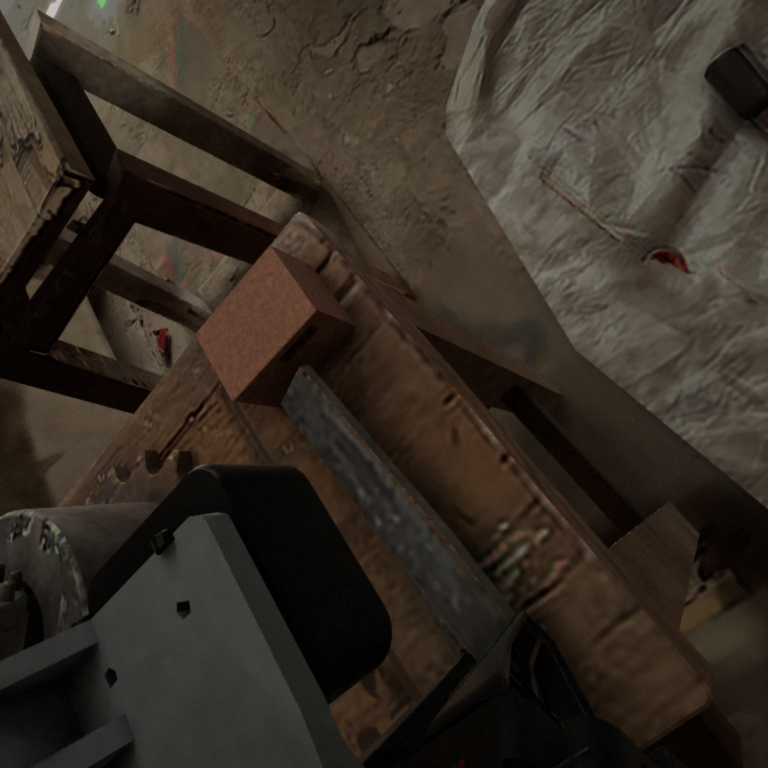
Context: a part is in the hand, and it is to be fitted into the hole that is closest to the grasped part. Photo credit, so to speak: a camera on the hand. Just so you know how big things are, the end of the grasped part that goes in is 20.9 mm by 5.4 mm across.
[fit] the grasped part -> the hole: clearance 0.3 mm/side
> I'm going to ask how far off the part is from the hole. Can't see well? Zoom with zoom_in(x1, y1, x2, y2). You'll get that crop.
zoom_in(190, 290, 450, 550)
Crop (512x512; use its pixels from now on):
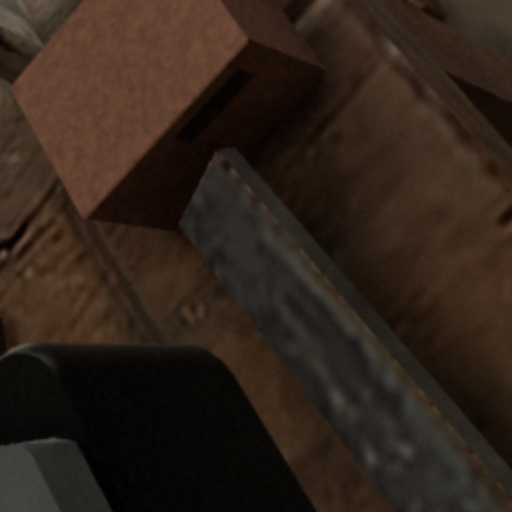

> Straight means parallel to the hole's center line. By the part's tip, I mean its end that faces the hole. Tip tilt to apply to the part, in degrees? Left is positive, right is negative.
-5.4°

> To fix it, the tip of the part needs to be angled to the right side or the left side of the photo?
It needs to be angled to the right side.

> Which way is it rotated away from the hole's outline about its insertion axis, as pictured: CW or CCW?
CCW
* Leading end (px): (204, 182)
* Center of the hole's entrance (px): (214, 107)
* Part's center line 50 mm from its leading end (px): (351, 368)
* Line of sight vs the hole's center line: 57.0°
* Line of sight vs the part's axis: 61.6°
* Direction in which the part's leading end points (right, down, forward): [-0.61, -0.69, 0.38]
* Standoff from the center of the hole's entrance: 14.5 mm
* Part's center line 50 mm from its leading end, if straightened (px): (329, 381)
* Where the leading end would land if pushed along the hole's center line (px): (172, 132)
